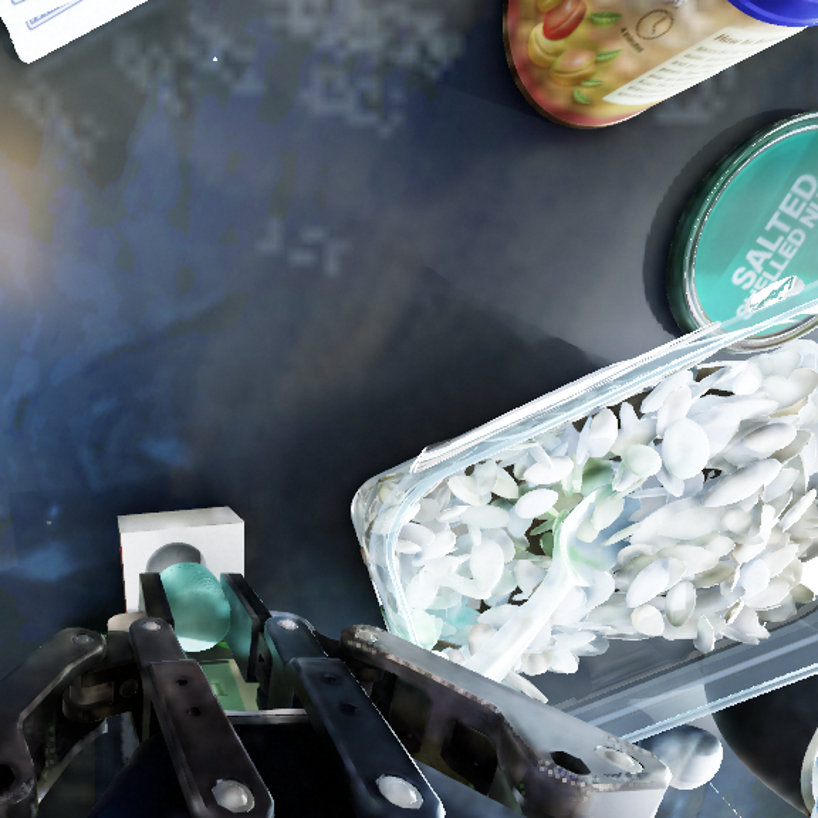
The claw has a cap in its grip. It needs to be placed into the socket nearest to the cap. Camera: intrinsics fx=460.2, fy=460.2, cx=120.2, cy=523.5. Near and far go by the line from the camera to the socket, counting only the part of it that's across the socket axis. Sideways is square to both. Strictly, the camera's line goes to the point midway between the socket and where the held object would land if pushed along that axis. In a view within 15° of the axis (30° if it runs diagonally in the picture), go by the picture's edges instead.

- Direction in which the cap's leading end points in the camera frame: [-0.04, -0.37, 0.93]
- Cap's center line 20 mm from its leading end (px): [195, 620]
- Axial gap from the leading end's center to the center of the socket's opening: 23.0 mm
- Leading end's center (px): [185, 591]
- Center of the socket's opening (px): [176, 571]
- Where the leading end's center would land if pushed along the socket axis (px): [175, 568]
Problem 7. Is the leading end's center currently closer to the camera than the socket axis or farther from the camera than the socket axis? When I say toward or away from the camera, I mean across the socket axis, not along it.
Closer
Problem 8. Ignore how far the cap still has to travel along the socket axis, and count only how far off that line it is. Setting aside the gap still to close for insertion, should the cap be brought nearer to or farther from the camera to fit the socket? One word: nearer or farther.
farther
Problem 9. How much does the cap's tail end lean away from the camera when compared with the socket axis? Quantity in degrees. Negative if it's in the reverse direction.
4.6
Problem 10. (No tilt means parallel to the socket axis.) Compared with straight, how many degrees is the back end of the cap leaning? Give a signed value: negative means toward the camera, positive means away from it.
+4.6°
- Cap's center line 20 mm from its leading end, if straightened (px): [195, 616]
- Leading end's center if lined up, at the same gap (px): [185, 594]
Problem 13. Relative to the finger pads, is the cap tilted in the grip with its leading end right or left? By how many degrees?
Right, 0.5°
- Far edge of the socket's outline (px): [187, 597]
